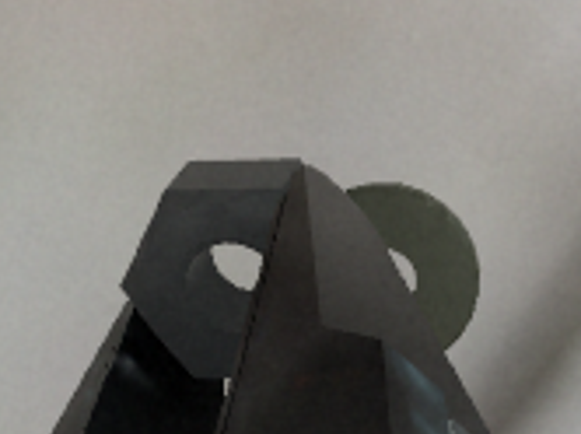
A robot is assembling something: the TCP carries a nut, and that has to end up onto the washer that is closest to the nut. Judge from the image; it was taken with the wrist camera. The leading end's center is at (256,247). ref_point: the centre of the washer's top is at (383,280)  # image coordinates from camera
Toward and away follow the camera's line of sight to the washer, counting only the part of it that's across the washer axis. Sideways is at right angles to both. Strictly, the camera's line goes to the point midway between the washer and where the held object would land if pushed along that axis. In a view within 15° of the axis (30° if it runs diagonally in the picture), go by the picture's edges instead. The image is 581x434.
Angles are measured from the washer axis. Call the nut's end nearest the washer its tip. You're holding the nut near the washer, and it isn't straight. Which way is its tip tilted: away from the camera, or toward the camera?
toward
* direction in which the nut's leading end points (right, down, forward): [0.16, -0.30, 0.94]
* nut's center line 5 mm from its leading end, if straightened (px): (243,264)
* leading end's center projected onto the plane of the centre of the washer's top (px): (279,219)
